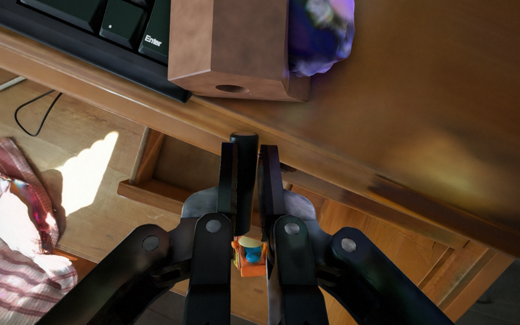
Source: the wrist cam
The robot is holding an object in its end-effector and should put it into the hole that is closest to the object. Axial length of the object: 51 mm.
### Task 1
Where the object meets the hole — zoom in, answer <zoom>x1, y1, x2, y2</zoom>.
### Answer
<zoom>180, 30, 390, 240</zoom>
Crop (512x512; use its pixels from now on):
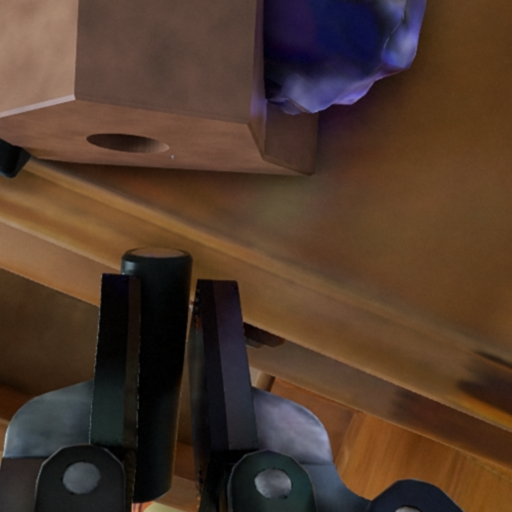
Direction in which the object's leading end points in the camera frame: [0.06, -0.96, -0.26]
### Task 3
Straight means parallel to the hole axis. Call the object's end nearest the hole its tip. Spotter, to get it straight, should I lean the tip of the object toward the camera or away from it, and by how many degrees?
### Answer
Away from the camera, 14°
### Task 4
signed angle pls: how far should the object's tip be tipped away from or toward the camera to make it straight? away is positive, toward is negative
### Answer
+14°
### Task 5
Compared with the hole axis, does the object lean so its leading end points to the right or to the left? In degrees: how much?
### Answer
0°
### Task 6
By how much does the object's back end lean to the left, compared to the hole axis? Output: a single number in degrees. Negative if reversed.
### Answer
0
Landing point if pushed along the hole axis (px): (163, 148)
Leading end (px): (157, 251)
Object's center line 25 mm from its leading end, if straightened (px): (151, 384)
